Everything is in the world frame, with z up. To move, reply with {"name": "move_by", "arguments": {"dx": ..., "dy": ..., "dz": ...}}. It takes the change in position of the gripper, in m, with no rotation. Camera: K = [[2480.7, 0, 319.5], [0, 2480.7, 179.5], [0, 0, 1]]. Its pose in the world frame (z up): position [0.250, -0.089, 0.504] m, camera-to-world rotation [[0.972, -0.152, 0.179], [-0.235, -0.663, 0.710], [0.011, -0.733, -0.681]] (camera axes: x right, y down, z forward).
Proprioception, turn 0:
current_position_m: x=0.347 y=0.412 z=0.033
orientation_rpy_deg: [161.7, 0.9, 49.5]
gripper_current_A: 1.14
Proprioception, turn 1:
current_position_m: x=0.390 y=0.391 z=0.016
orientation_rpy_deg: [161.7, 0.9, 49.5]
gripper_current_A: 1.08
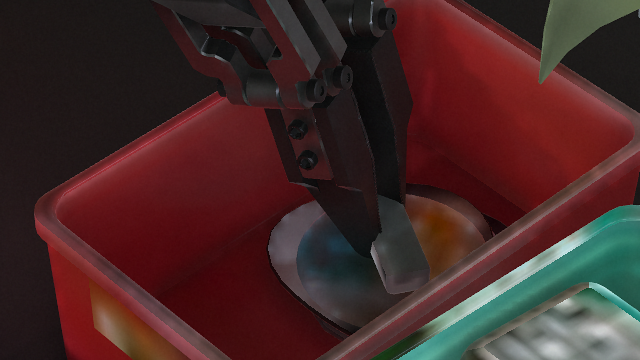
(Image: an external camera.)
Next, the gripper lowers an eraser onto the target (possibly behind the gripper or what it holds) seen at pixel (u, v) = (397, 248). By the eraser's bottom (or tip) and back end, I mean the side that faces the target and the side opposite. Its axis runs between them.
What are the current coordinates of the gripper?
x=0.390 y=0.391 z=0.016

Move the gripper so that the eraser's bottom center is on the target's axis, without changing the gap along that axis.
{"name": "move_by", "arguments": {"dx": 0.003, "dy": 0.005, "dz": 0.000}}
